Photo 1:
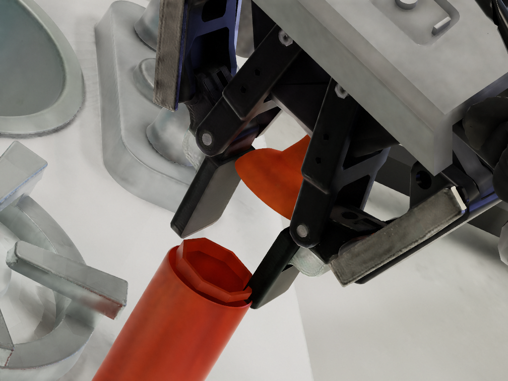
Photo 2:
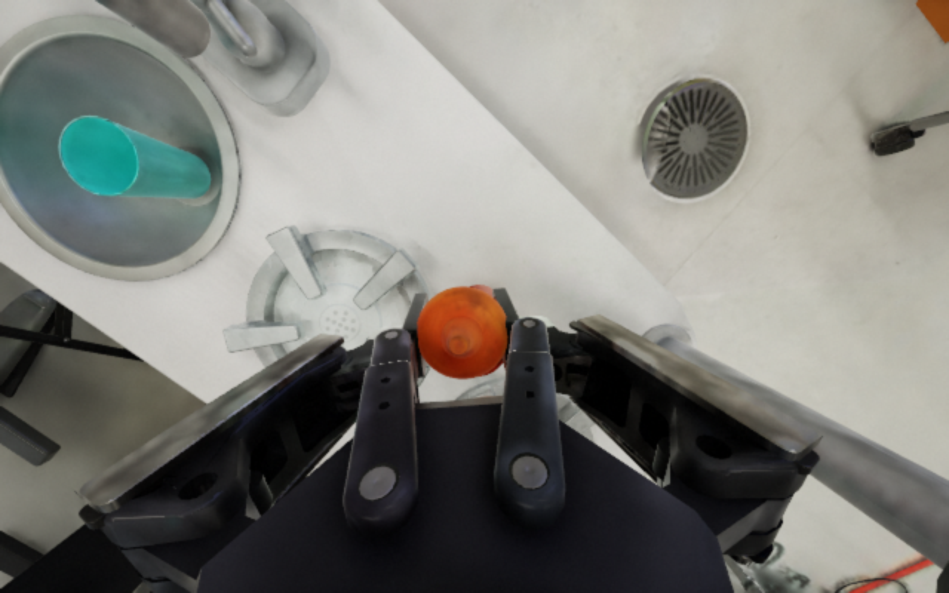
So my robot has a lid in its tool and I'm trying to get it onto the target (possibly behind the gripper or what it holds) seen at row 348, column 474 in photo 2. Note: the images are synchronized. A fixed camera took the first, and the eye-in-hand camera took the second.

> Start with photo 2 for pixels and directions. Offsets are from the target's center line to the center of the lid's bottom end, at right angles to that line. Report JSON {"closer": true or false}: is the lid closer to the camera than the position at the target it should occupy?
{"closer": true}
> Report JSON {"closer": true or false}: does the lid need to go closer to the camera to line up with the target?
{"closer": false}
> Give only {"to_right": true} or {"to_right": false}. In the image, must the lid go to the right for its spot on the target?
{"to_right": true}
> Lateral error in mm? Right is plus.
-4.7 mm
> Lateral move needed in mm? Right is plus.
4.7 mm
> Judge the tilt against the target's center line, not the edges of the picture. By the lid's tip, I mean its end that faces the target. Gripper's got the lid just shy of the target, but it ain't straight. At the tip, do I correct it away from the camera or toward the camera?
Toward
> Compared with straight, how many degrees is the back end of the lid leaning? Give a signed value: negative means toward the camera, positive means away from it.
-10°
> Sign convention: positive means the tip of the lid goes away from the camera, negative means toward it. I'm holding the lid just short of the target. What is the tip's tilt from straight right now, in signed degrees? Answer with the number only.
10
